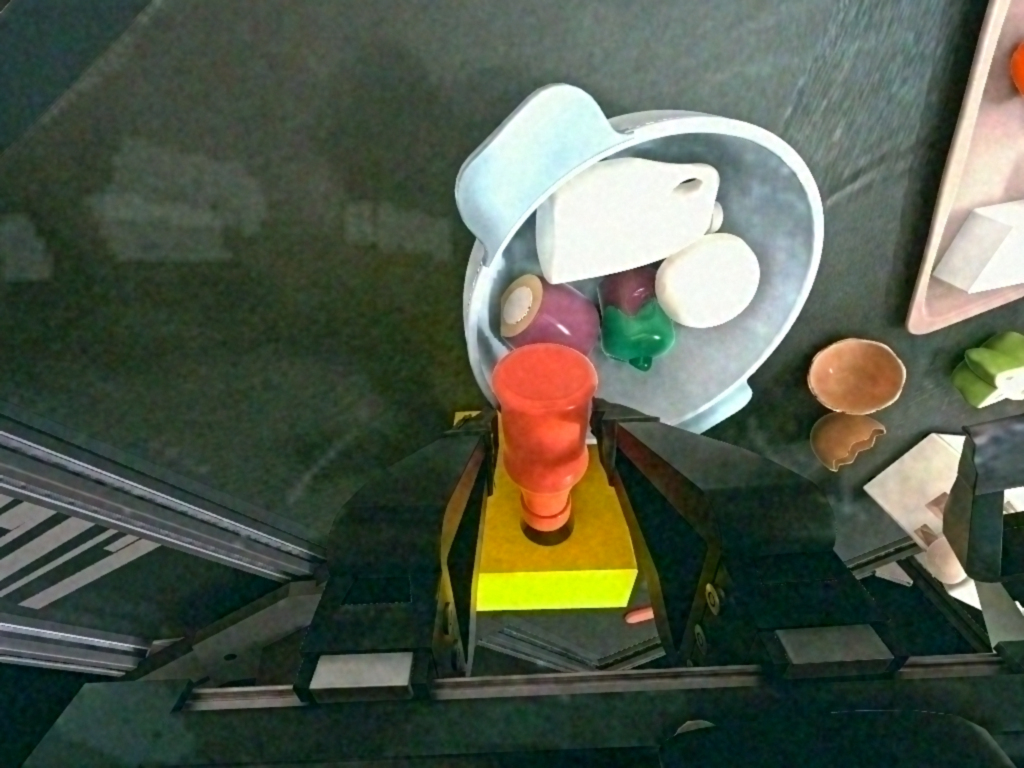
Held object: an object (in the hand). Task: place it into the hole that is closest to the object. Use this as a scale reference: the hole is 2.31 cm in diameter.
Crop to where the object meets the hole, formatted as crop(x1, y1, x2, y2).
crop(430, 380, 660, 610)
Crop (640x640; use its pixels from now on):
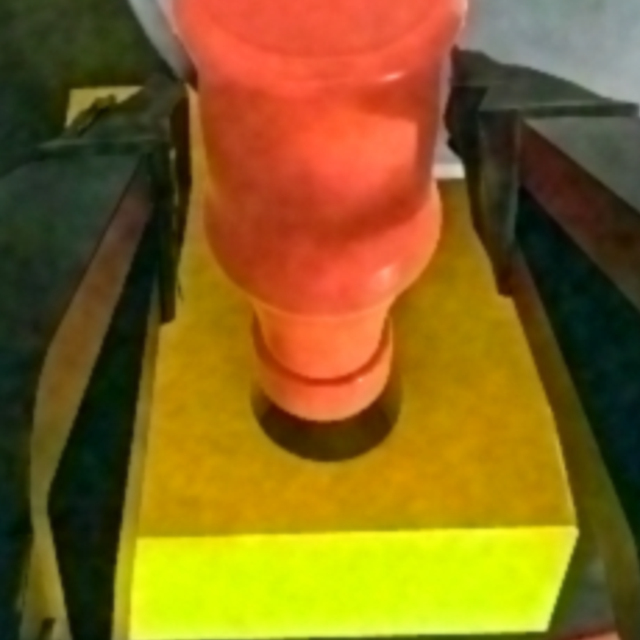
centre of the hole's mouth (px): (325, 388)
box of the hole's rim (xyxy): [249, 322, 402, 462]
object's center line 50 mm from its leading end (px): (318, 134)
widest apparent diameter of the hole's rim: 154 px
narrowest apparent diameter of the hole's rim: 139 px
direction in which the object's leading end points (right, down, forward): [0.06, 0.75, 0.66]
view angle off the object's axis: 32°
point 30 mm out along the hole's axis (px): (325, 271)
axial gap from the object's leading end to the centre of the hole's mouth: 4.3 mm
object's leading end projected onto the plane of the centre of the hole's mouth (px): (321, 377)
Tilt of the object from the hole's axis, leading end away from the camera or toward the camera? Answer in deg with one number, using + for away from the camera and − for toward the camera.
-1
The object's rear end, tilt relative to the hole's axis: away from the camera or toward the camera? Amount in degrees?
away, 1°
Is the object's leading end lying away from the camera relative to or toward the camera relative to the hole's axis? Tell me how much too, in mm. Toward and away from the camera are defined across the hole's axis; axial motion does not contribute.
away, 1.9 mm
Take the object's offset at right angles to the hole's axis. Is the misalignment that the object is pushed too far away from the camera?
Yes
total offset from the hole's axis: 2.0 mm
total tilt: 1°
